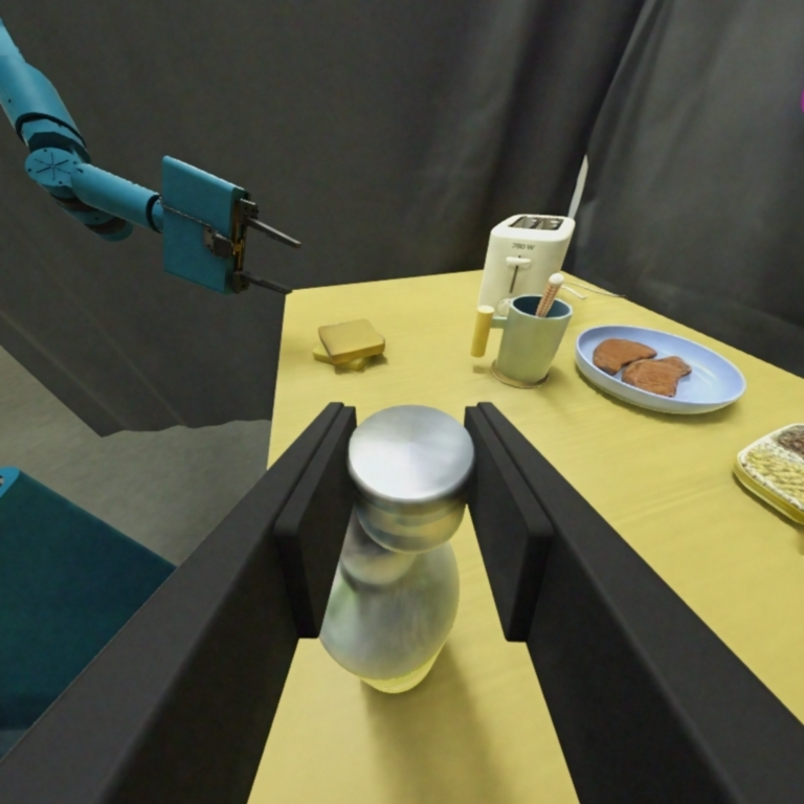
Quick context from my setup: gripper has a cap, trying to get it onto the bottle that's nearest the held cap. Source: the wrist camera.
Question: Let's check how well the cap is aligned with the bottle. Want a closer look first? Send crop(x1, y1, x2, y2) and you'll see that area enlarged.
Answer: crop(260, 330, 540, 610)
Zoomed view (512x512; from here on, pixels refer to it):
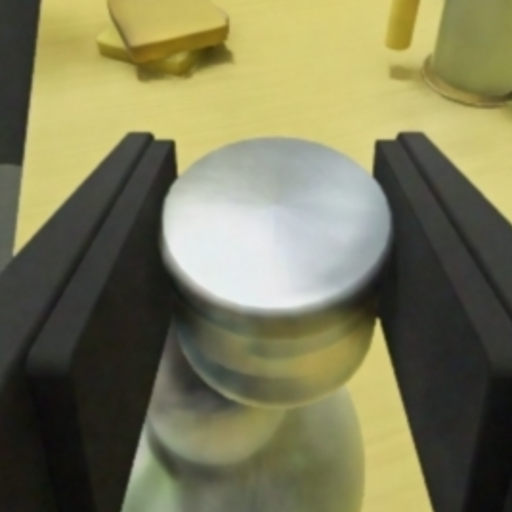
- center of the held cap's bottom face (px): [275, 310]
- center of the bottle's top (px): [208, 326]
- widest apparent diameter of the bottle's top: 174 px
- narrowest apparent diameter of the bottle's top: 158 px
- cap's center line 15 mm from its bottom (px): [275, 244]
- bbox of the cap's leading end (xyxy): [177, 235, 373, 412]
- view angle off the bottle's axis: 27.5°
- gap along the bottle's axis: 0.77 cm
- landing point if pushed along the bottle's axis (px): [274, 334]
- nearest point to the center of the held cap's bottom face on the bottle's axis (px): [203, 302]

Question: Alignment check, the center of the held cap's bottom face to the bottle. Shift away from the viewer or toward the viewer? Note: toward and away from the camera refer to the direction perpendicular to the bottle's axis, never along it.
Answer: away

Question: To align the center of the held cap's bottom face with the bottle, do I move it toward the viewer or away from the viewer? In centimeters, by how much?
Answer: away, 0.26 cm

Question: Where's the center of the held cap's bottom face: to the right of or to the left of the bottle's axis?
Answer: right

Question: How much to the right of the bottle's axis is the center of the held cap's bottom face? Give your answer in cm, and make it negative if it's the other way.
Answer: 1.05

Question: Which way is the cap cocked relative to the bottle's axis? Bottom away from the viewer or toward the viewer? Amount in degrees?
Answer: toward, 4.2°

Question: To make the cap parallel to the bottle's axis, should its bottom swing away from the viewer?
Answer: yes
